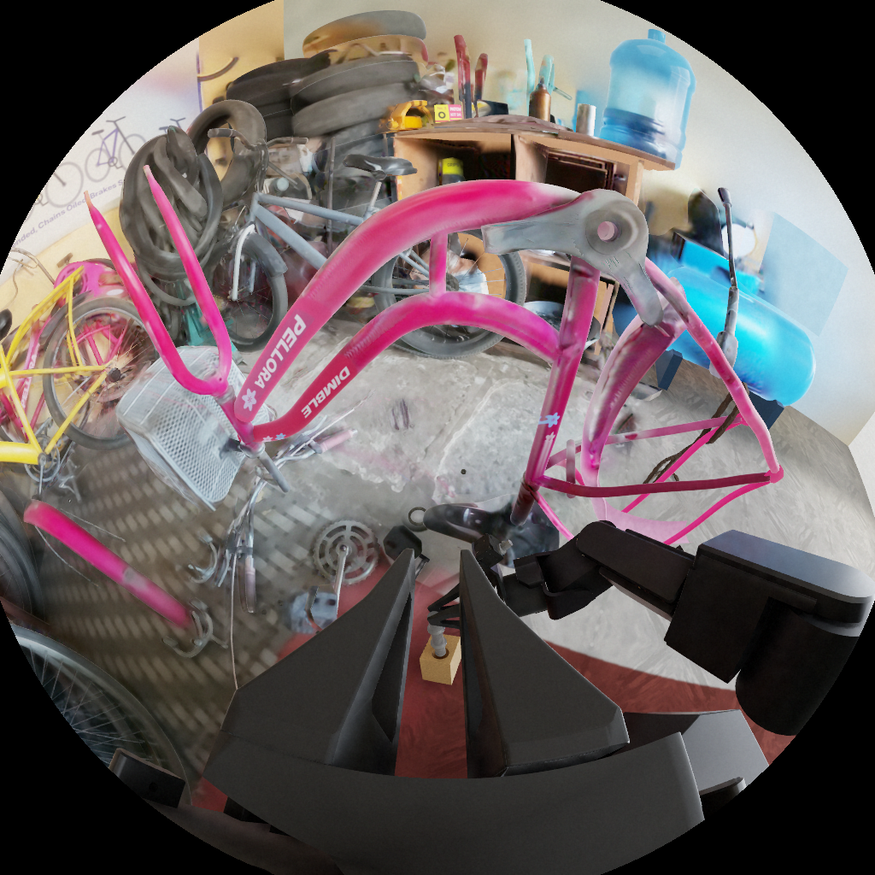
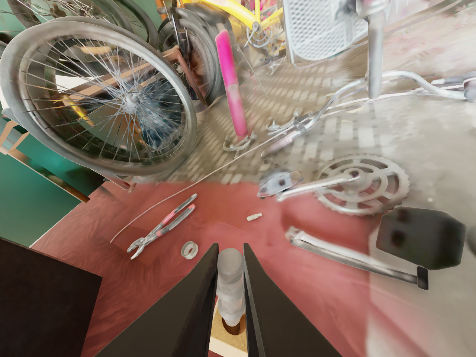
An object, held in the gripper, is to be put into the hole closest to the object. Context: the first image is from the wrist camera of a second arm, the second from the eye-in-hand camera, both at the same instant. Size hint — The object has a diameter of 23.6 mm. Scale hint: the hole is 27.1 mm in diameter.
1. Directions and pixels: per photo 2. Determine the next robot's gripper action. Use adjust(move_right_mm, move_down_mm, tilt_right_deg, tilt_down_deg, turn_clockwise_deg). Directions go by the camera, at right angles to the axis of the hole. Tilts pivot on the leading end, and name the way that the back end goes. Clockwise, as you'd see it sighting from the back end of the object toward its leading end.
adjust(4.0, -0.7, 13, 2, 0)

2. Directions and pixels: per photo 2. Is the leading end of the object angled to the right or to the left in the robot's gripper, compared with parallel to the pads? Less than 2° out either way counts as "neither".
neither
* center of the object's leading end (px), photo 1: (440, 652)
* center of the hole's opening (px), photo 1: (440, 652)
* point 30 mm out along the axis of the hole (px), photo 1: (439, 640)
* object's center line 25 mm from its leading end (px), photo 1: (439, 644)
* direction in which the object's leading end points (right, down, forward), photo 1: [0.09, 0.91, 0.40]
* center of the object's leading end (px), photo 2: (232, 315)
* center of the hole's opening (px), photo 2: (235, 316)
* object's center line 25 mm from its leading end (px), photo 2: (232, 306)
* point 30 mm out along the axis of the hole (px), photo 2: (242, 307)
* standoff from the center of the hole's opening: 6 mm
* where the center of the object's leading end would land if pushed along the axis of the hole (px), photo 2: (231, 317)
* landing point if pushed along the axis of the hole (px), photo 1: (440, 654)

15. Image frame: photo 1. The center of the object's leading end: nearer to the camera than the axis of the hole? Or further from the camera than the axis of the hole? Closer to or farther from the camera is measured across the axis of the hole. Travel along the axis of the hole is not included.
nearer

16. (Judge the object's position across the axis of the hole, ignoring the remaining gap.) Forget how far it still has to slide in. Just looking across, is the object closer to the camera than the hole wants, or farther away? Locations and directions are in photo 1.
closer
